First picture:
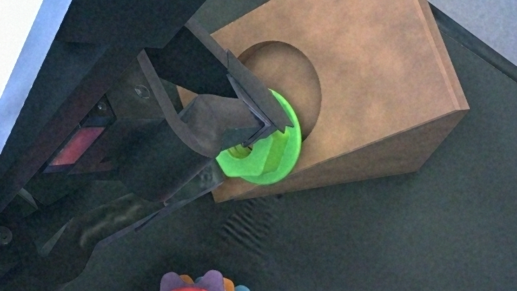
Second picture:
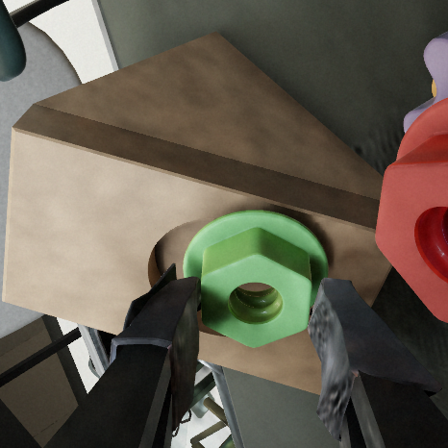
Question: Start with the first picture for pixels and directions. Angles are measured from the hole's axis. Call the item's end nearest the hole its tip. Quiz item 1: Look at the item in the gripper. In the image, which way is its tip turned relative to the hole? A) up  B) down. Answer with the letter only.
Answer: A
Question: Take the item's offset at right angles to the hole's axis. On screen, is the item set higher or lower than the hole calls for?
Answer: lower
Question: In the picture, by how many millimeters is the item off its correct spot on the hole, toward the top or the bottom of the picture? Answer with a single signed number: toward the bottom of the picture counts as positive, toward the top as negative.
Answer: +13 mm
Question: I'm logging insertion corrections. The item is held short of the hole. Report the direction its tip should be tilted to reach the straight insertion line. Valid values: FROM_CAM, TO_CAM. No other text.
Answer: FROM_CAM
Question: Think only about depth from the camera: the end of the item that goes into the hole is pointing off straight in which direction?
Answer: Toward the camera
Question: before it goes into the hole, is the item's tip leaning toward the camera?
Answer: yes
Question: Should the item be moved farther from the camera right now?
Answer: No
